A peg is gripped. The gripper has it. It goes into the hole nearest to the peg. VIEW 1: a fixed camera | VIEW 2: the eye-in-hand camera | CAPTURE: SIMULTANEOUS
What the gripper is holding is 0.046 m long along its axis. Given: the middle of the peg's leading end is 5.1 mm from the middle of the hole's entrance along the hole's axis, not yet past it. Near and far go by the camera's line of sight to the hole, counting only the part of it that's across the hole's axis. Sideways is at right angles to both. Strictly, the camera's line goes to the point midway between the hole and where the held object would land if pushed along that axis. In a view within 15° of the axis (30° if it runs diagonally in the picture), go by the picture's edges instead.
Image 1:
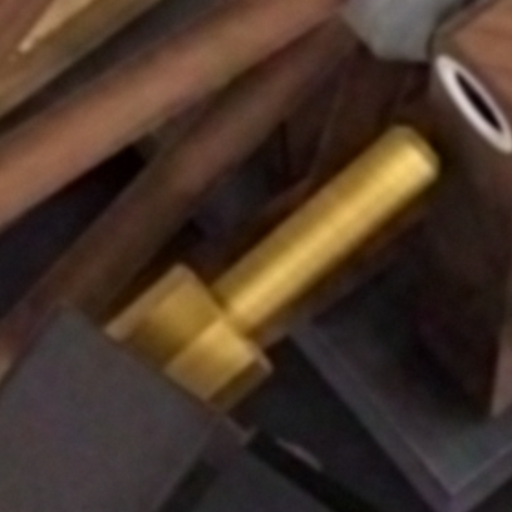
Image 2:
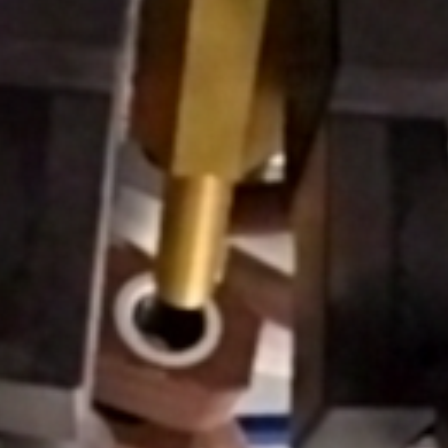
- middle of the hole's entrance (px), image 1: (476, 103)
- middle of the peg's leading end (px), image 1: (424, 143)
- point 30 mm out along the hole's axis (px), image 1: (167, 341)
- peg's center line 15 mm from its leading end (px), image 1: (276, 273)
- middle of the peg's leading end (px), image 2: (182, 286)
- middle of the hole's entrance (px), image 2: (167, 318)
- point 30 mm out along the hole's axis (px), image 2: (276, 85)
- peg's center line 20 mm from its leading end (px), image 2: (206, 123)
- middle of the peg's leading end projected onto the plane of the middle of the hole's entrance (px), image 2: (167, 318)
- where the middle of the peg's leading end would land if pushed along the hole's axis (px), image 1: (476, 103)

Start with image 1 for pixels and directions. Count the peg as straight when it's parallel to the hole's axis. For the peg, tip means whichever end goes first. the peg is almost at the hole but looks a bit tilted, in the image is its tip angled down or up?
its tip is angled up.

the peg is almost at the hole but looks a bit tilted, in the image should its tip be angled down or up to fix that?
its tip should be angled down.

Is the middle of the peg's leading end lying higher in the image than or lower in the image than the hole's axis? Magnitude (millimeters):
0 mm

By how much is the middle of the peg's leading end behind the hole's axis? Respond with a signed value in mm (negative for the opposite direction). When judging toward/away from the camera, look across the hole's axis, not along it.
0

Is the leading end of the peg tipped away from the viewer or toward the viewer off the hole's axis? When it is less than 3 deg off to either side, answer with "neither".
toward

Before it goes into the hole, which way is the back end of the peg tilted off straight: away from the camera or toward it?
The back end is tilted 9° away from the camera.
